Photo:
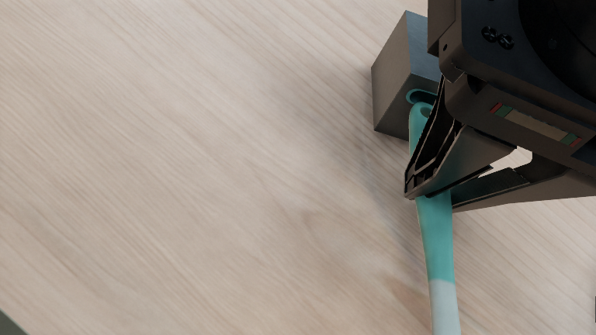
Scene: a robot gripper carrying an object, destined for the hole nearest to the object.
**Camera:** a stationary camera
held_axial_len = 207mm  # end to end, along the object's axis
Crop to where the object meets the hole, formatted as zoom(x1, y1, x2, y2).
zoom(360, 50, 460, 150)
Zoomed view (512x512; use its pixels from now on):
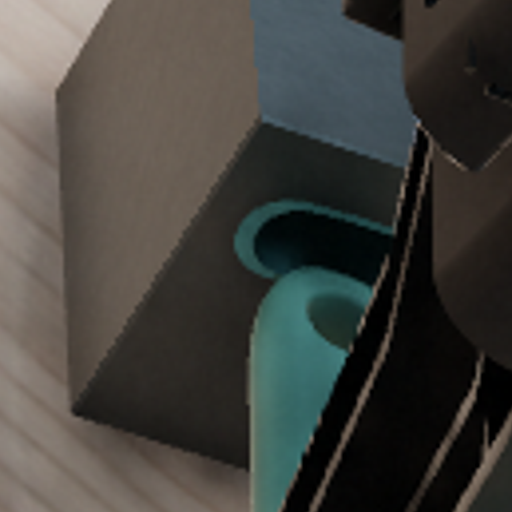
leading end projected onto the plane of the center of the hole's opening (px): [324, 268]
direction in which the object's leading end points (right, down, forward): [0.02, -0.69, 0.73]
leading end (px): [326, 284]
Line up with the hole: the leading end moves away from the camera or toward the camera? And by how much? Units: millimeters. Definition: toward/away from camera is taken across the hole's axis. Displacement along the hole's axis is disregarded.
toward, 1 mm
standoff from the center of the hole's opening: 2 mm
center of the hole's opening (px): [349, 260]
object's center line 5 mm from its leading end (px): [330, 322]
